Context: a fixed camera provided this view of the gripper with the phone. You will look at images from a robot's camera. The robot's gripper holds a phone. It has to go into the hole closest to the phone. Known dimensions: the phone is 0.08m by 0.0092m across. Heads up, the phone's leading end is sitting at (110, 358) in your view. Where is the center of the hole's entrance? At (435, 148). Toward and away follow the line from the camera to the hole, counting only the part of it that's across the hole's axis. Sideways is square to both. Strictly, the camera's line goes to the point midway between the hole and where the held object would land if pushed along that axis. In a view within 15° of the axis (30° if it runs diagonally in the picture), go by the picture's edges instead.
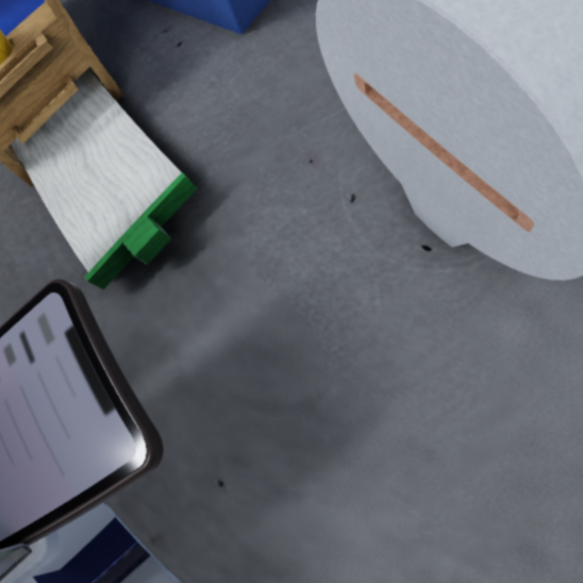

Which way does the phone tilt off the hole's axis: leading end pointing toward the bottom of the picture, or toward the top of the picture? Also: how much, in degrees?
0 degrees
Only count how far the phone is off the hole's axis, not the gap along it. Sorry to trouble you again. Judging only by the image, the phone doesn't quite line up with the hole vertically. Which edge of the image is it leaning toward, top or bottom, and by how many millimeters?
Top, 15.1 mm
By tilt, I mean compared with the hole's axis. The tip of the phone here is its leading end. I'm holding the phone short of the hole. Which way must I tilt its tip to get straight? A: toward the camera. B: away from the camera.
B
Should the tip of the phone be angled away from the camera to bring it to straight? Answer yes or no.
yes
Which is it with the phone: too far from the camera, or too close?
Too far from the camera, 2.1 mm.
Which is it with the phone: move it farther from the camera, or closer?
Move it closer to the camera, 2.1 mm.
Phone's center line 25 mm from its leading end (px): (71, 390)
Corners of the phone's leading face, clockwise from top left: (67, 279), (81, 284), (167, 442), (153, 444)
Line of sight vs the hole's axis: 69 degrees
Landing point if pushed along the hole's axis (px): (407, 119)
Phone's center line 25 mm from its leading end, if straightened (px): (68, 391)
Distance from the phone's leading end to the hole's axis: 15.3 mm
